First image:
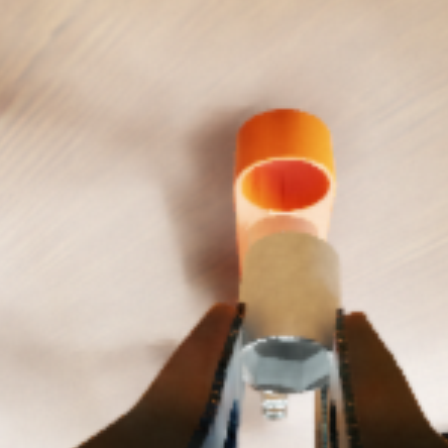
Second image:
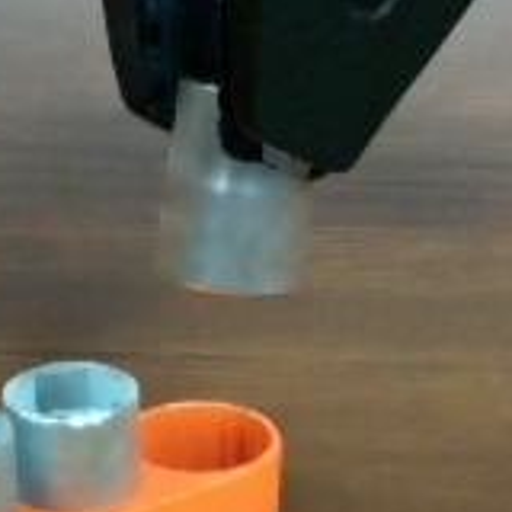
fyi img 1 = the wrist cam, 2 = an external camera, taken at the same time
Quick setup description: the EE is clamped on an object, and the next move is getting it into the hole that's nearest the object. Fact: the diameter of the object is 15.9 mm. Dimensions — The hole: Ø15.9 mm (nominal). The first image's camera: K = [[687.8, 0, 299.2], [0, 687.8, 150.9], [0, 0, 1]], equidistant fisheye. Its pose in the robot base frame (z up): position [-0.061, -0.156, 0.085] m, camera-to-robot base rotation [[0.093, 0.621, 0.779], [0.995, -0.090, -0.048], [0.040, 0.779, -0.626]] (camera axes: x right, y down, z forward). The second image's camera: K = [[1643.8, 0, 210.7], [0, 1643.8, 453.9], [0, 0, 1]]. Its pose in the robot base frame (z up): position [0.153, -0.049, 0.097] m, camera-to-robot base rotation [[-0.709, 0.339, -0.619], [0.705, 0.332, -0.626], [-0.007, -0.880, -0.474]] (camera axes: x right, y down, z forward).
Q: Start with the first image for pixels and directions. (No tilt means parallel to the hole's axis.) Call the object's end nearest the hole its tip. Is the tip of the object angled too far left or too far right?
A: Too far right
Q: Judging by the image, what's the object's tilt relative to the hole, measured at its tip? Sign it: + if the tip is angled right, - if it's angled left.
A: 3°
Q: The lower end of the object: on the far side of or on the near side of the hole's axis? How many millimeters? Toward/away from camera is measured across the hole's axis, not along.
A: 3.4 mm to the near side
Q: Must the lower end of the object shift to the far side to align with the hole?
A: yes
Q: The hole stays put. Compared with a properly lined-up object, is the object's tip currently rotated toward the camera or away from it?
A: The tip is rotated 14° away from the camera.
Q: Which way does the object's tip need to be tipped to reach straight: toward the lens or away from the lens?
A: Toward the lens, by 14°.
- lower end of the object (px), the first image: (291, 263)
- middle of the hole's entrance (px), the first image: (285, 187)
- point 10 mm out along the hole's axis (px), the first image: (286, 233)
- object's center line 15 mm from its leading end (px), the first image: (288, 336)
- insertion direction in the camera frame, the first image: [-0.04, -0.78, 0.63]
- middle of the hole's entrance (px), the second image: (199, 436)
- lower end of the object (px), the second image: (226, 281)
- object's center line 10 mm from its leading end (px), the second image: (239, 188)
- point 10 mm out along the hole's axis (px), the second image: (199, 355)
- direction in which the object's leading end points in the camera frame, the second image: [-0.14, 0.95, 0.29]
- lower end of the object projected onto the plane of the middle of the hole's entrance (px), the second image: (227, 429)
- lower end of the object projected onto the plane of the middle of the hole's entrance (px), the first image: (288, 175)
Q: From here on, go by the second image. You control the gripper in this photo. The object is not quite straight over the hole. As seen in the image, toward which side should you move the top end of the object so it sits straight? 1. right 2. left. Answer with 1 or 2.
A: 2
